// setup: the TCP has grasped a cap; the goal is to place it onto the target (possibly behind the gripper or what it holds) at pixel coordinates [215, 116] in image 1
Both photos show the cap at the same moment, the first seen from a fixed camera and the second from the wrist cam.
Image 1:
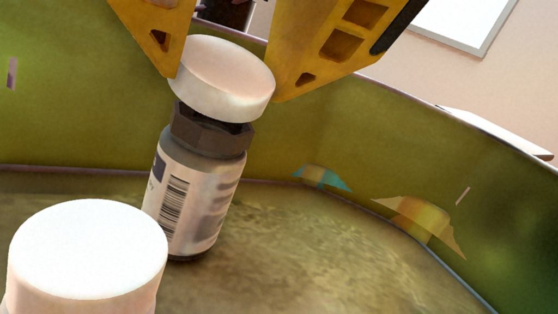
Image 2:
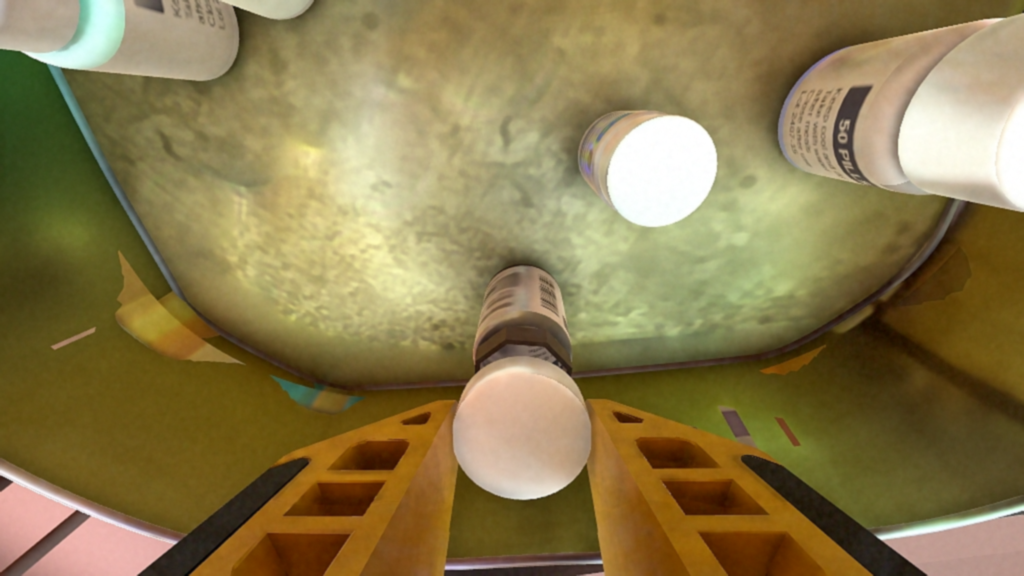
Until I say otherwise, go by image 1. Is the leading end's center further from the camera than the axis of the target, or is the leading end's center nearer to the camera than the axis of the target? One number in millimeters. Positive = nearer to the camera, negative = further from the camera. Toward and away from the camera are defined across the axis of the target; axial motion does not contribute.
-5.5

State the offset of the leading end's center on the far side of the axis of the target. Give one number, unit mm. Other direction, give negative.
+5.5

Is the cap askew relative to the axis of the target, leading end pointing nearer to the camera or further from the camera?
further

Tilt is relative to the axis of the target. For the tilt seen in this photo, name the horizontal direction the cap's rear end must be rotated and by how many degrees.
Left, 3.8°

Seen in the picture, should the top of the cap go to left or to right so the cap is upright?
left
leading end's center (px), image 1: (217, 90)
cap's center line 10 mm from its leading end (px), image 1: (228, 64)
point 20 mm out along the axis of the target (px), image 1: (234, 57)
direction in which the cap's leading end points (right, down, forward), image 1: [-0.43, 0.69, 0.58]
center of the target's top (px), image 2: (522, 380)
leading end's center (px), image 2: (521, 415)
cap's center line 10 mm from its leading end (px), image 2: (521, 438)
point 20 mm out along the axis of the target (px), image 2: (521, 439)
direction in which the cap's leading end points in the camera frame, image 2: [0.02, -0.19, 0.98]
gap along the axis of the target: 6.9 mm
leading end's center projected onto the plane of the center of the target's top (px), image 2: (521, 397)
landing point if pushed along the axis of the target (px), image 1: (211, 109)
